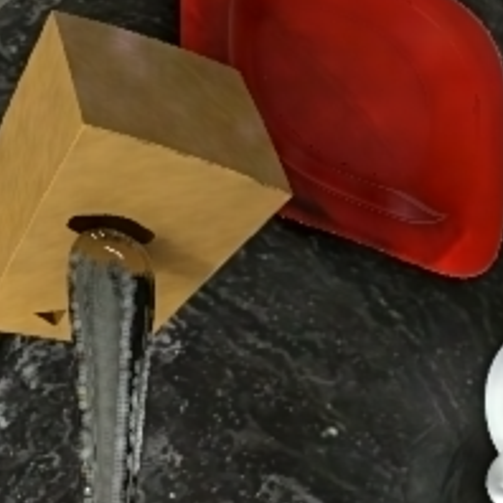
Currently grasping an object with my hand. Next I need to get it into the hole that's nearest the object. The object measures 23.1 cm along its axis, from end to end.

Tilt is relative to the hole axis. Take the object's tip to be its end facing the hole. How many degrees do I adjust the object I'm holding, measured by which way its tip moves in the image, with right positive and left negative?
-7°
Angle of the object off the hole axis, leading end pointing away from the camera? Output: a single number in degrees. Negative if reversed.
-6
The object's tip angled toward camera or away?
toward
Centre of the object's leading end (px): [111, 232]
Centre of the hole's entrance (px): [111, 229]
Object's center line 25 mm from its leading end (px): [112, 311]
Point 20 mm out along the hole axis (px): [122, 286]
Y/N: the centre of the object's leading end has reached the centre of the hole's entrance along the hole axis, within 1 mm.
Yes
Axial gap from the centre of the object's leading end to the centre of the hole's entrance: 0.8 mm
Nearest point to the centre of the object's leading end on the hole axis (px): [111, 232]
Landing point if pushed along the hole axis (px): [110, 229]
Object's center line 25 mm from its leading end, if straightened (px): [124, 305]
